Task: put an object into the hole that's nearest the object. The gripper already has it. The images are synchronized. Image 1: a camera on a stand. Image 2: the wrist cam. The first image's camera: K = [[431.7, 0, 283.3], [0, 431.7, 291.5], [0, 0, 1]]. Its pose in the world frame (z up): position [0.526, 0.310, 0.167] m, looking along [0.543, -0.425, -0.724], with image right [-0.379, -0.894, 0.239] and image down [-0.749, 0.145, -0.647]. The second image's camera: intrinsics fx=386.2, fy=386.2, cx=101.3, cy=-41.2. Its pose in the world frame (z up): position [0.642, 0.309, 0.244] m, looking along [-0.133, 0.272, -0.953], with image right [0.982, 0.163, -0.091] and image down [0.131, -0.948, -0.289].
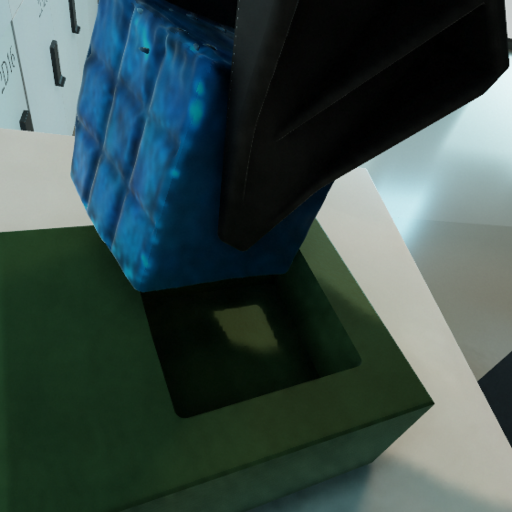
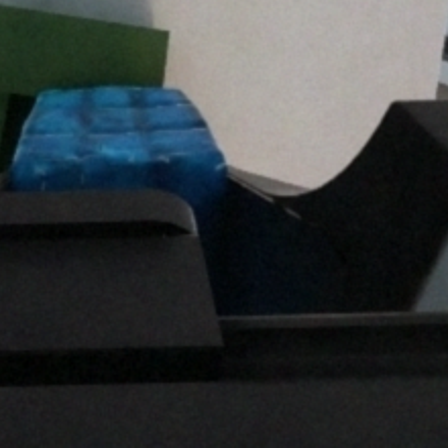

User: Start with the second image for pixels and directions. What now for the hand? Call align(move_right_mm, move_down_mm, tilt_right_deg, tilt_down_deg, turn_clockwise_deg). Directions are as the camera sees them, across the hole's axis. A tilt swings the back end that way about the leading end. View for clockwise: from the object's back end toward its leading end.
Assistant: align(-31.3, 10.2, -5, -15, 10)
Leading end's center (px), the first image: (180, 228)
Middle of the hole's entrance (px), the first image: (244, 306)
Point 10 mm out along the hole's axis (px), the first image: (249, 287)
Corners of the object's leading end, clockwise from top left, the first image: (63, 174), (210, 188), (290, 278), (132, 293)
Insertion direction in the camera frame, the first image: [-0.24, 0.65, 0.72]
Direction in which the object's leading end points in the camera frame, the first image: [-0.40, 0.75, 0.52]
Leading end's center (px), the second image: (113, 156)
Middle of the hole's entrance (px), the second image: (45, 175)
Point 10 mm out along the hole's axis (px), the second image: (39, 181)
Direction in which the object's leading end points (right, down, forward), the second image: [0.00, 0.03, 1.00]
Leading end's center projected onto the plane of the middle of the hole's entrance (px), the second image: (114, 151)
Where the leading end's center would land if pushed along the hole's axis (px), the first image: (178, 251)
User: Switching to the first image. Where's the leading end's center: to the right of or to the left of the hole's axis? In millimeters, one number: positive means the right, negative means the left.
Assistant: -25.6
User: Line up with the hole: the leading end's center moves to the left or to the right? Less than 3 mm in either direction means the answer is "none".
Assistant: Right
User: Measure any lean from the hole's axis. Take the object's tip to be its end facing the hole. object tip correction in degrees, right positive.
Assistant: 10
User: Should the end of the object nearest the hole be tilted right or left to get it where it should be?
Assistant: right
